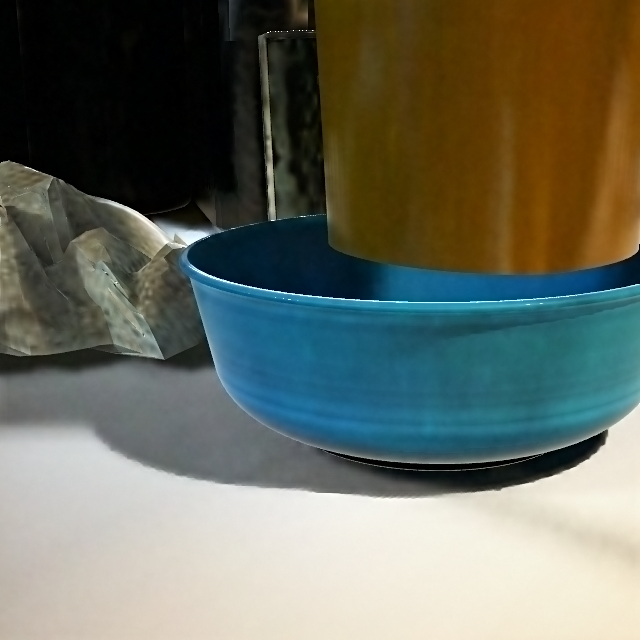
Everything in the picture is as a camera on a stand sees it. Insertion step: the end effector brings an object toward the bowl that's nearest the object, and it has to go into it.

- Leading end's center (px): (480, 247)
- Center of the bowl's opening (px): (432, 246)
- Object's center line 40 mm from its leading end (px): (484, 53)
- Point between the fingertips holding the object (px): (486, 79)
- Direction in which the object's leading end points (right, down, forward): [0.01, 0.98, 0.22]
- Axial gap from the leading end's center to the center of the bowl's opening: 4 mm
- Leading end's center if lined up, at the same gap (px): (432, 230)
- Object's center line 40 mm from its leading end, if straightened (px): (484, 53)
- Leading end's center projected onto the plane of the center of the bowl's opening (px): (480, 265)
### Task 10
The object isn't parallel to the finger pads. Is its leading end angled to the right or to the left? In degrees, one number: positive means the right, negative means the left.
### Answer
-1.5
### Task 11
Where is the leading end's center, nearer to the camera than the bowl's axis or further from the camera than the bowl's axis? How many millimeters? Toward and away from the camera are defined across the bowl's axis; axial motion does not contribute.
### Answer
Nearer, 22 mm
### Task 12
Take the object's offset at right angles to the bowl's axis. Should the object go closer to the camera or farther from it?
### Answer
Farther
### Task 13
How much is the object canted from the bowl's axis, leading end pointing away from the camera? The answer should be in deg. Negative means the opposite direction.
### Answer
-1.5
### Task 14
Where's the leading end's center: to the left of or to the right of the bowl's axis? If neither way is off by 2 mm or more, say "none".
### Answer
Right
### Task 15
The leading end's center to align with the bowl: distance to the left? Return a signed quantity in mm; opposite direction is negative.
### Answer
+11
